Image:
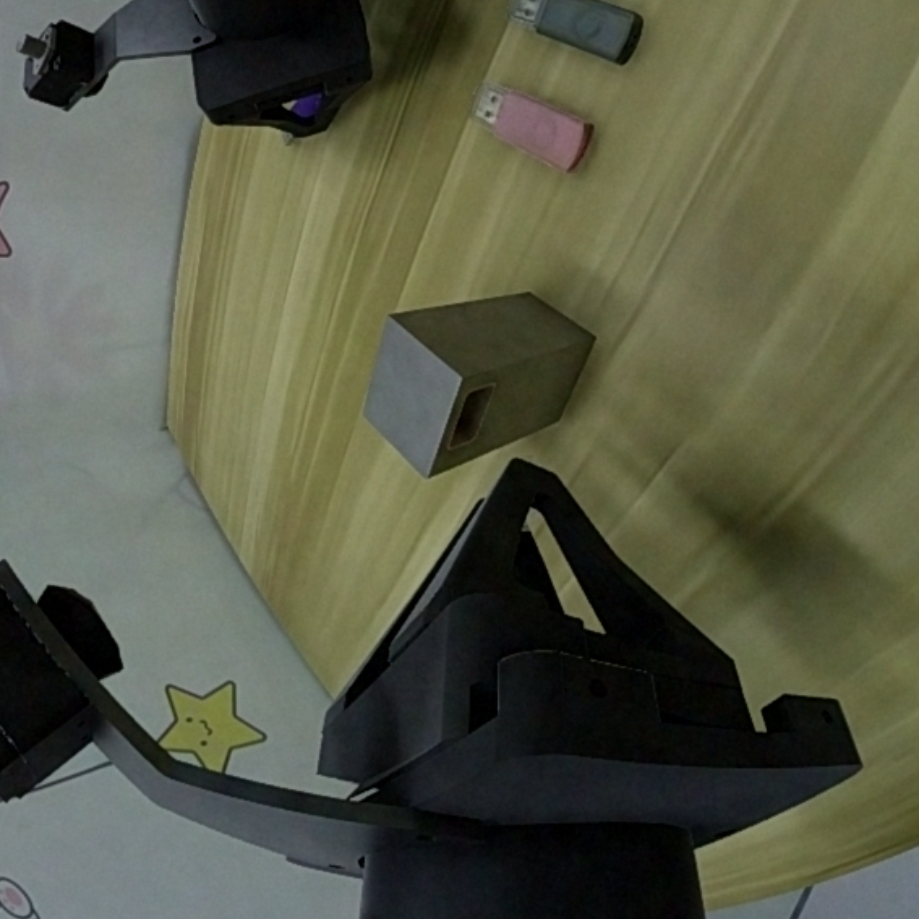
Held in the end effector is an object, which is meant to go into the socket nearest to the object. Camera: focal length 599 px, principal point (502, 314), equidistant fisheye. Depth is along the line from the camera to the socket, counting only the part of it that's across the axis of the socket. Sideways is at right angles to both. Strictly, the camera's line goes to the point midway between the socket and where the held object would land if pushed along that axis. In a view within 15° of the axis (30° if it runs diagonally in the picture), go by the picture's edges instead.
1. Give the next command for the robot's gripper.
Swing the object's rear end 15 degrees toward the top of the picture and 9 degrees to the far side, pivoting on its leading end. Roll it 9 degrees counterclockwise, as seen from its rear end. Move the object 4.6 mm toward the top of the picture and 12.5 mm to the near side. Then guide it straight in.
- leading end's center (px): (512, 473)
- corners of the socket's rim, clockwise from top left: (467, 392), (495, 384), (474, 438), (447, 449)
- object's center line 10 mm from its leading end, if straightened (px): (537, 495)
